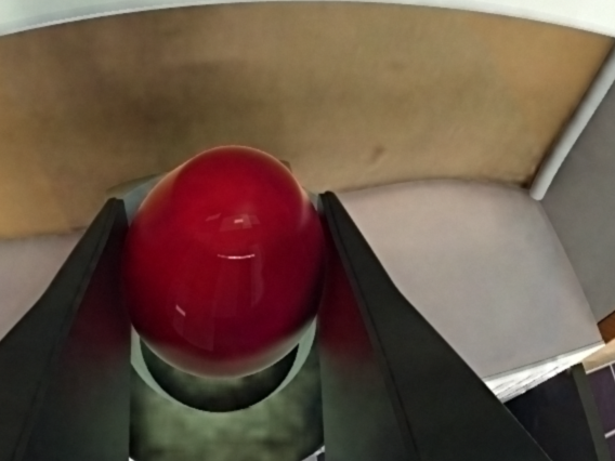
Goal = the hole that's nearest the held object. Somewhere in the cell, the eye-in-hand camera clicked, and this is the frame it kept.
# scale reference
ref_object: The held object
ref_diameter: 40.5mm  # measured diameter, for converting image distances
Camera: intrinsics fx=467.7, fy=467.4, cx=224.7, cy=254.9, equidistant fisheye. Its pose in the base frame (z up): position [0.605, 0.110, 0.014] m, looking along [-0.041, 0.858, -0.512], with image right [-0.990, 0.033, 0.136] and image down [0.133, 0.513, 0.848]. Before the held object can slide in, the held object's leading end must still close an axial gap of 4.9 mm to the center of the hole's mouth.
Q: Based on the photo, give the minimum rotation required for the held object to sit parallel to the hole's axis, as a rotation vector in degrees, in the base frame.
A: [-4, 1, 5]
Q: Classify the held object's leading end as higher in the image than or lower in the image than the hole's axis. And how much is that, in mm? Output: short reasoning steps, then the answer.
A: Leading end at (219, 287), hole at (217, 311)
Gap along the axis ≈ 4.9 mm
Pushed straight in, it lands at (220, 293)
Its miss has a component of 18.6 px toward the top of the picture
Scale that way ≈ 4.36 px/mm
Offset = 18.6 / 4.36 = 4.3 mm
Final answer: 4.3 mm higher
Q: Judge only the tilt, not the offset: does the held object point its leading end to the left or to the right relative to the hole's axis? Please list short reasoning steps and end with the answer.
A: Leading end at (219, 287)
30 mm back along its center line: (233, 222)
If it were straight, that would be at (216, 235)
The difference has a component of 16.5 px to the right
At about 6.49 px/mm, that's 16.5 / 6.49 = 2.5 mm
Its tail end leans asin(2.5 / 30) = 5° that way, so its leading end points to the left
Final answer: Left
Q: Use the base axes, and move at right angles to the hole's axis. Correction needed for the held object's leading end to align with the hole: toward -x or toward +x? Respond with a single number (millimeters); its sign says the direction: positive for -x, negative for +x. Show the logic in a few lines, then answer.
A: Move to the right ≈ -0.6 mm, along [-0.99, 0.03, 0.14]
Move toward the bottom of the picture ≈ 4.3 mm, along [0.14, 0.20, 0.97]
x: -0.6 × -0.99 + 4.3 × 0.14 = 1.2 mm
Final answer: -1.2
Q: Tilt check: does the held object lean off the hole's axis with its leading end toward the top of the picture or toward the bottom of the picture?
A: Down
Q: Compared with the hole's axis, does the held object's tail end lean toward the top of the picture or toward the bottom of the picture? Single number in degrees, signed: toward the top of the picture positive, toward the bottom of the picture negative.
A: 4
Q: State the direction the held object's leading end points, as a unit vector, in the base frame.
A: [0.09, 0.99, -0.14]
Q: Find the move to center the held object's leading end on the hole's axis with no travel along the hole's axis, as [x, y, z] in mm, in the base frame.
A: [1.2, 0.8, 4.0]
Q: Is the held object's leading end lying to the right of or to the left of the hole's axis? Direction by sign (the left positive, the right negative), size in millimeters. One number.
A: -0.6
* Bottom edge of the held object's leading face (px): (220, 380)
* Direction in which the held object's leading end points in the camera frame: [-0.08, 0.40, 0.91]
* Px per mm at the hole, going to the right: 4.5
